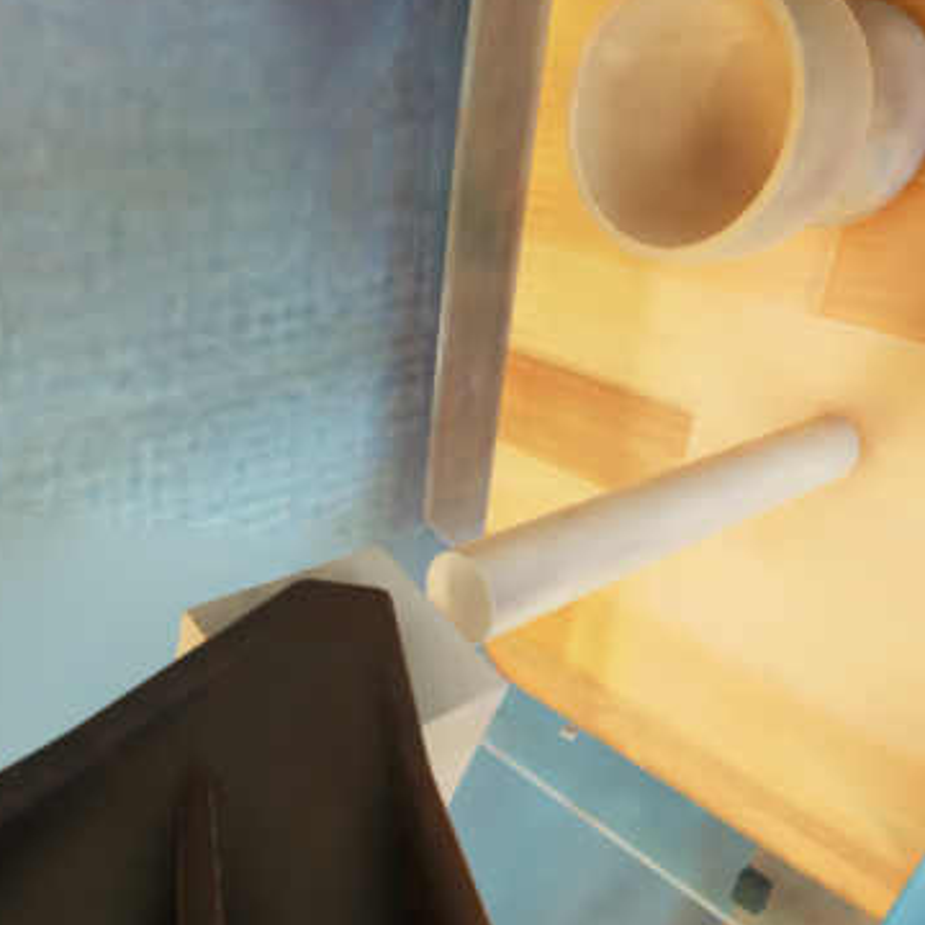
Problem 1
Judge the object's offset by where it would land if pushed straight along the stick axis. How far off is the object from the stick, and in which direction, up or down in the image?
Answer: 8 mm down
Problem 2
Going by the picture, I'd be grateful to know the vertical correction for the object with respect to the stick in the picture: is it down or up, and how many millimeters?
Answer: Up, 8 mm
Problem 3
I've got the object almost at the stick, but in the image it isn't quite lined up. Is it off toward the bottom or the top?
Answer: bottom
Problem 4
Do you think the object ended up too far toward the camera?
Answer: Yes
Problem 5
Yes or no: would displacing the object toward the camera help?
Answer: No
